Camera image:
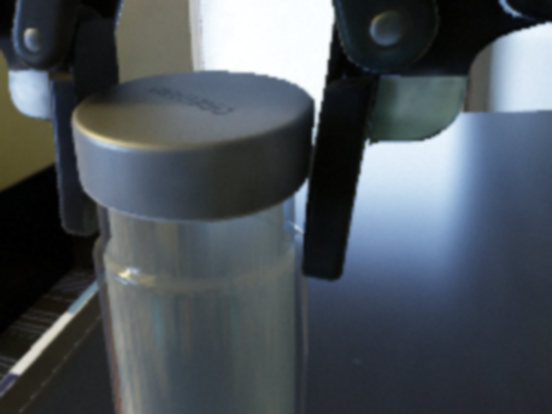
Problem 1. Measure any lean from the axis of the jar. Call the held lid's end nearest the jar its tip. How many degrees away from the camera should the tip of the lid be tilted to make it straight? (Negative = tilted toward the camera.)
-10°

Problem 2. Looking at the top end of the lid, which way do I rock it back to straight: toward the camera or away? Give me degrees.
Away from the camera, 10°

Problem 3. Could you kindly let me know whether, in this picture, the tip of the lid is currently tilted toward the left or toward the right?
The tip is tilted toward the left.

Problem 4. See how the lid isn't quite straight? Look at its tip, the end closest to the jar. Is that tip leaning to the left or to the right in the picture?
Left

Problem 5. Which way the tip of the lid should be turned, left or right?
It should be turned to the right.
